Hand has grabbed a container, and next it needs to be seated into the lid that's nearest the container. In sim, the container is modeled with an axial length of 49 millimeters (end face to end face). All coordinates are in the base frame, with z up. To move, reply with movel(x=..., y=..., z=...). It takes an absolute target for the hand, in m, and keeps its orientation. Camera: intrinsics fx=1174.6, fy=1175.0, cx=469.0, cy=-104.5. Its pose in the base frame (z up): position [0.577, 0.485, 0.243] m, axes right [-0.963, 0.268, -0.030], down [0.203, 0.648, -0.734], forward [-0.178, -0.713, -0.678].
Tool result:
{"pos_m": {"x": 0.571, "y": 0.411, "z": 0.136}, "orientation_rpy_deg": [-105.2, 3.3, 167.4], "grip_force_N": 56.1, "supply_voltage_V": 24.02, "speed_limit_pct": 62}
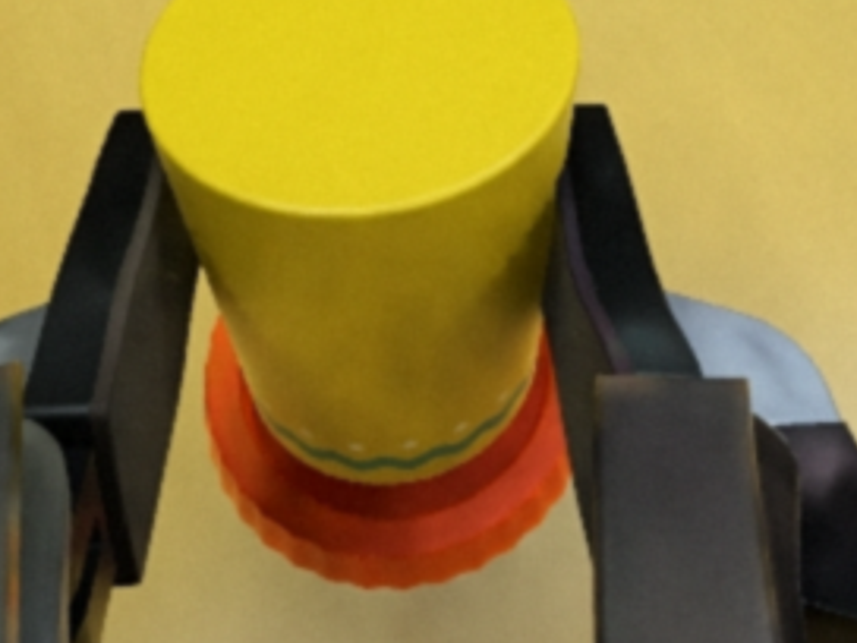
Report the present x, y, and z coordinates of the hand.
{"x": 0.571, "y": 0.411, "z": 0.136}
